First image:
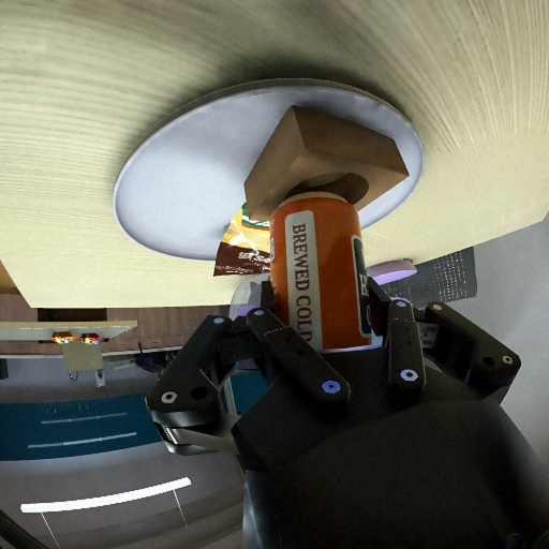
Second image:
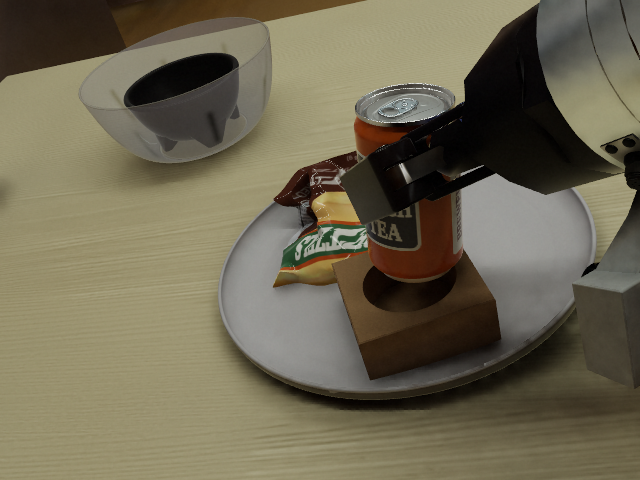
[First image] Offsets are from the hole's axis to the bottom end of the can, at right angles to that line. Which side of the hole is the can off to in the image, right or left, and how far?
Left, 10.7 mm
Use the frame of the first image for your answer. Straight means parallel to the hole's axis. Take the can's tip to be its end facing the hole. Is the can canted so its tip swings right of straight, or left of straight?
Right
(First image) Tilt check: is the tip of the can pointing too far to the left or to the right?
right
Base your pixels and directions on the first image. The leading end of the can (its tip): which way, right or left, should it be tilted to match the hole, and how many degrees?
Left, 7°
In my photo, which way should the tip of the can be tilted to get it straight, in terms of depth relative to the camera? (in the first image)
Toward the camera
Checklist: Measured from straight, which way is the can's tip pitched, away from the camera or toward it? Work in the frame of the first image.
The tip is pitched 3° away from the camera.
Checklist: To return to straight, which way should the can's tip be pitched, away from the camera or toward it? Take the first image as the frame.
The tip should be pitched 3° toward the camera.
